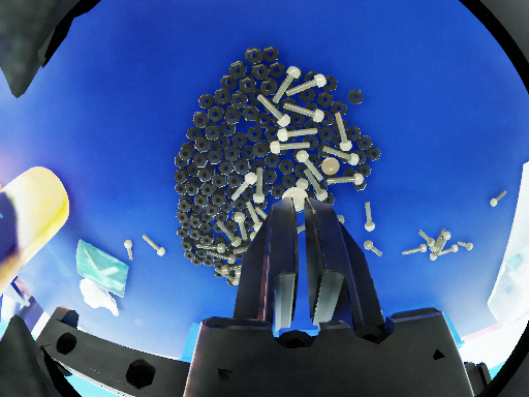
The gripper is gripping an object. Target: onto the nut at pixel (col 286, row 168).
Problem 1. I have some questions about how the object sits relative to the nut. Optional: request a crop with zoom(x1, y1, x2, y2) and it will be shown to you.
zoom(210, 150, 320, 260)
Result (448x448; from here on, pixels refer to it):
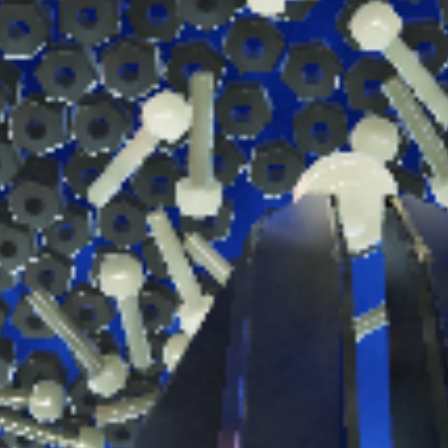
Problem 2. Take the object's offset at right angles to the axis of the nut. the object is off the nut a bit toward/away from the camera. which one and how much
away, 5.1 mm
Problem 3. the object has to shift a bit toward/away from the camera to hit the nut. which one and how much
toward, 5.1 mm
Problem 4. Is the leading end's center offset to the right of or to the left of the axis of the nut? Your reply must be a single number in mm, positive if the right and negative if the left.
2.1
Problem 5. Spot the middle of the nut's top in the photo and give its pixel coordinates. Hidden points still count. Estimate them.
(312, 74)
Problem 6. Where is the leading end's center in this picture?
(346, 199)
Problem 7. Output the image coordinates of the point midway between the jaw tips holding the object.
(348, 223)
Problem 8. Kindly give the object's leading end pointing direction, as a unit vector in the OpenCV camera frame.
[0.05, -0.46, 0.89]
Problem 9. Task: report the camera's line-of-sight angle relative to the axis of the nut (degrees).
21 degrees
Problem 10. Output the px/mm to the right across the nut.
7.5
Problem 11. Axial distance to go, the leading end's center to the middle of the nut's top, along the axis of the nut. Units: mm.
26.3 mm
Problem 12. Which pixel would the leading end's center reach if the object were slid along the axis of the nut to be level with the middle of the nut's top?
(332, 106)
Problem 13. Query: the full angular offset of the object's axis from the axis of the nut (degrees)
1 degree
